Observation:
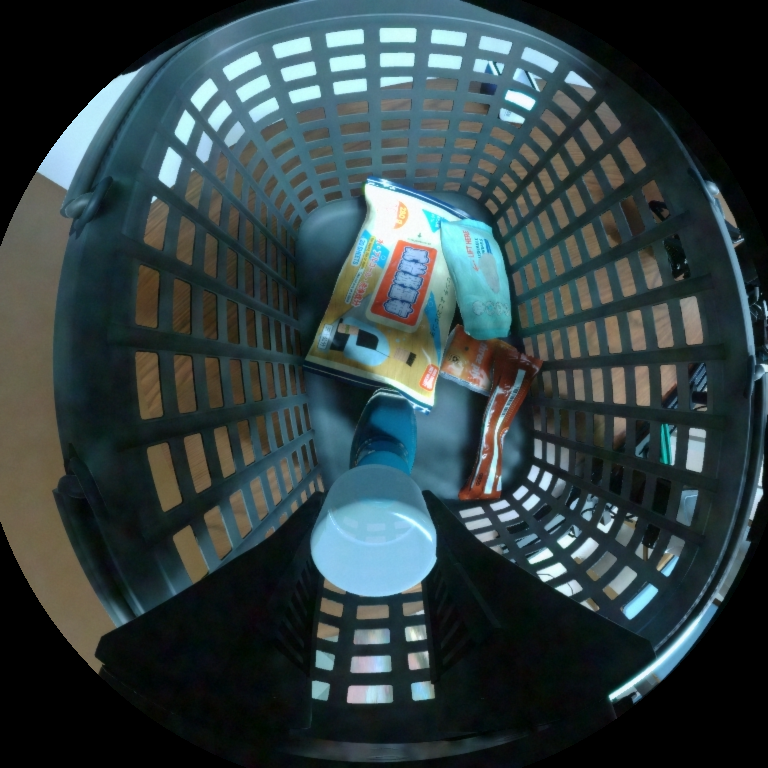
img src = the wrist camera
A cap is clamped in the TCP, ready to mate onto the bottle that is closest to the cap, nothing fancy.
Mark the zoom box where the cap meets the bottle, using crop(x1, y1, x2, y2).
crop(280, 410, 470, 600)
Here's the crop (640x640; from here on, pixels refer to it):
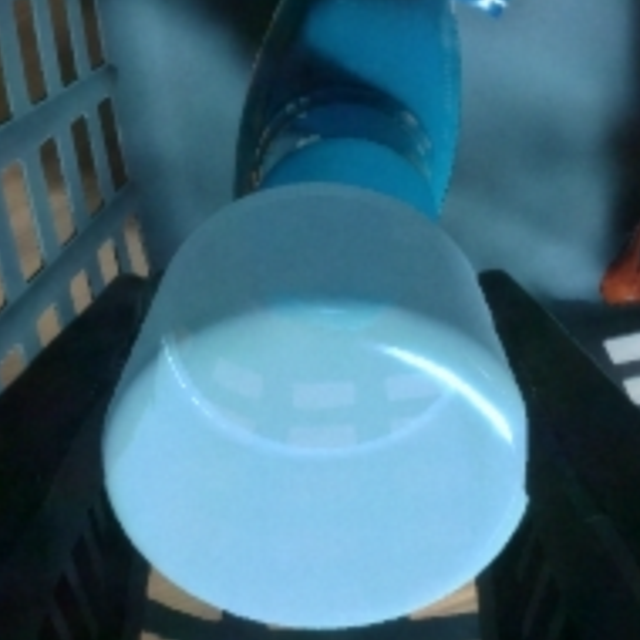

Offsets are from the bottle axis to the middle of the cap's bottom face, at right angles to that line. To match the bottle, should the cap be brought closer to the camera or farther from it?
Farther

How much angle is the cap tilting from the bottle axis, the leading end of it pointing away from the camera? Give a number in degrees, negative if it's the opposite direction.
-2
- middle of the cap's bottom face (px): [320, 330]
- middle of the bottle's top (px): [344, 229]
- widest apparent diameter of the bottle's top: 188 px
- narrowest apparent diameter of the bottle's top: 172 px
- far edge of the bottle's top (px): [341, 313]
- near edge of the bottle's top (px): [347, 138]
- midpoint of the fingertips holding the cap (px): [319, 341]
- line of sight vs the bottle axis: 20°
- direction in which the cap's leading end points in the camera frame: [-0.02, -0.05, 1.00]
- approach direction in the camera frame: [0.00, -0.02, 1.00]
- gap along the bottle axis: 35.4 mm
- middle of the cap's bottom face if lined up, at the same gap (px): [343, 347]
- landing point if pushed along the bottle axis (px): [327, 216]
